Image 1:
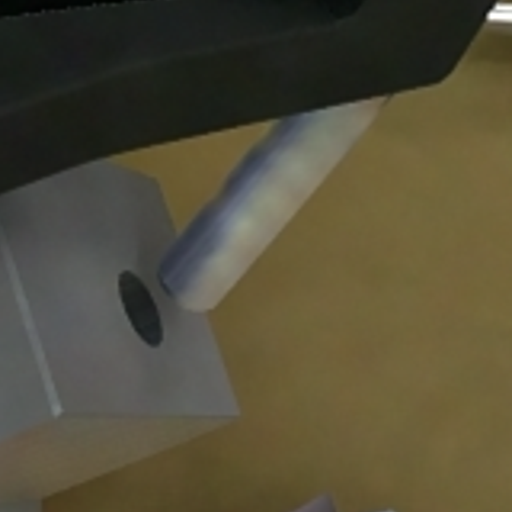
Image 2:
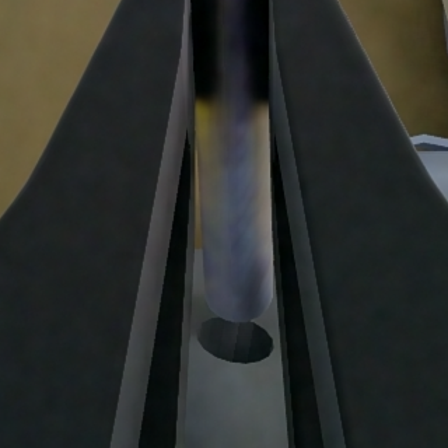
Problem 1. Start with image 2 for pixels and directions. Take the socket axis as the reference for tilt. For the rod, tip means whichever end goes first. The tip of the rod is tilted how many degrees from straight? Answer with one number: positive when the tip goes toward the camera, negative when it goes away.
-23.3°
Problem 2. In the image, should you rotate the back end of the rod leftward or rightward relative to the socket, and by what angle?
Rightward, 6.8°
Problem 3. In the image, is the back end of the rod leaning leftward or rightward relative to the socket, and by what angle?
Leftward, 6.8°
